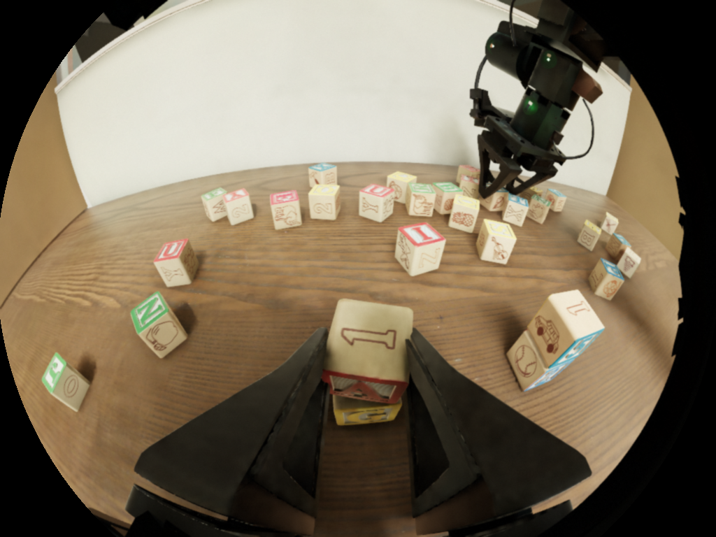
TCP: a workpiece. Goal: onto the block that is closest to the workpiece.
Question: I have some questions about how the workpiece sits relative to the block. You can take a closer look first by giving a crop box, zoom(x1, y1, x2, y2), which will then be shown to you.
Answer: zoom(280, 300, 430, 450)
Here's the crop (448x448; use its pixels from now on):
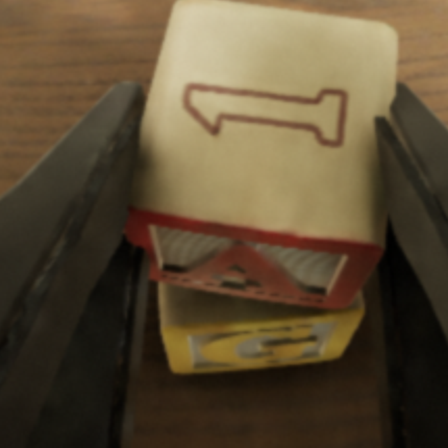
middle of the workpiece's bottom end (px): (259, 203)
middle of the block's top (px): (254, 229)
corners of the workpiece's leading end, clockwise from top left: (185, 104), (362, 130), (343, 311), (142, 279)
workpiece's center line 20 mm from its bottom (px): (266, 146)
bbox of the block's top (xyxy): [155, 138, 365, 330]
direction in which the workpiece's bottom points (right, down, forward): [-0.02, 0.70, 0.71]
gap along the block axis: 4.0 mm
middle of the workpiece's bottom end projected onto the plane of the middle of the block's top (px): (257, 214)
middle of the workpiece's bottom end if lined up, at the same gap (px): (255, 218)

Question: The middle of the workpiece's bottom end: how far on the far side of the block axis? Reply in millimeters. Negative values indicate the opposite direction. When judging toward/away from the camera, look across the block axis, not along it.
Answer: 2.7

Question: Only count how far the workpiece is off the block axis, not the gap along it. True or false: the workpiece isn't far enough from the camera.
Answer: False

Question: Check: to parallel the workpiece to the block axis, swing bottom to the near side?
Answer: yes

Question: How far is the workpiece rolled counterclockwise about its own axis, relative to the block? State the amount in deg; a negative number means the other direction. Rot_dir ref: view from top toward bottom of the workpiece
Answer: -15

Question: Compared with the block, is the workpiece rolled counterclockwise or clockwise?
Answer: clockwise

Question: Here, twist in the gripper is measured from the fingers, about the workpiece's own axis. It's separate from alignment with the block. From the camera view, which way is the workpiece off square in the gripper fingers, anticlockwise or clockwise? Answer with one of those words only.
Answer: clockwise

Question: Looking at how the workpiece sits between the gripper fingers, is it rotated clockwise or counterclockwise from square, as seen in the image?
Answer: Clockwise
